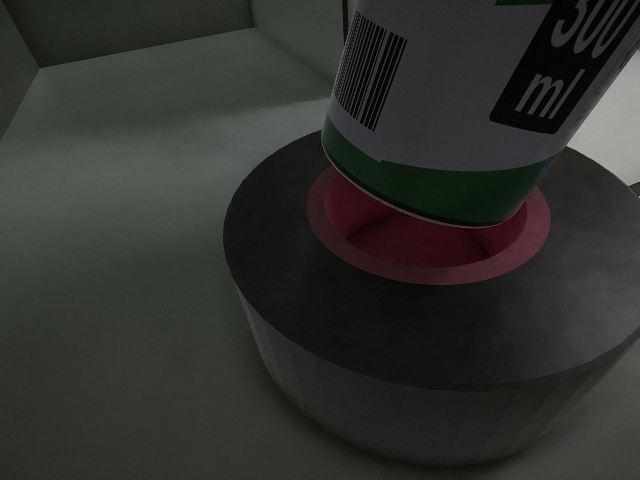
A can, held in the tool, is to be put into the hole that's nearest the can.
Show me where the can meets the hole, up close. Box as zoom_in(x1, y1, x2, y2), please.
zoom_in(250, 0, 630, 380)
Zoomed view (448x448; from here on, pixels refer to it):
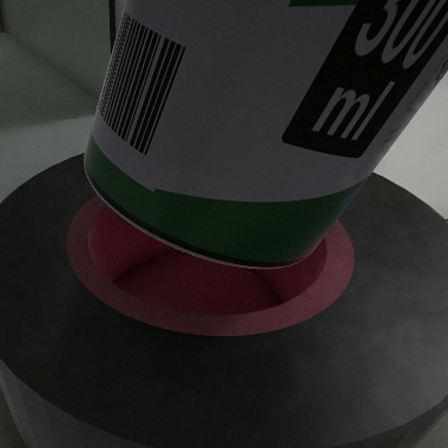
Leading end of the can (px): (195, 197)
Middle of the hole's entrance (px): (201, 232)
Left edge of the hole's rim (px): (91, 223)
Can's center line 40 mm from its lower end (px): (270, 40)
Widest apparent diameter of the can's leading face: 239 px
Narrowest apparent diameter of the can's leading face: 99 px
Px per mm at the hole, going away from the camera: 1.9
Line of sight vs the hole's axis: 54.4°
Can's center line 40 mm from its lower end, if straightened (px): (212, 36)
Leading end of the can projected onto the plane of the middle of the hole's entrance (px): (191, 237)
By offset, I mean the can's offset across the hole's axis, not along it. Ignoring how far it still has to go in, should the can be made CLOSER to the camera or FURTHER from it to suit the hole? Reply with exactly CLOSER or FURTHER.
FURTHER
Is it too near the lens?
Yes
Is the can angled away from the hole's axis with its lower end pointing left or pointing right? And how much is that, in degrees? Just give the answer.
Left, 18.0°
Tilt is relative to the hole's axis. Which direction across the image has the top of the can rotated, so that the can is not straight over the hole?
Right
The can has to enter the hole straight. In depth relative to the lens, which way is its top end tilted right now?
Away from the lens
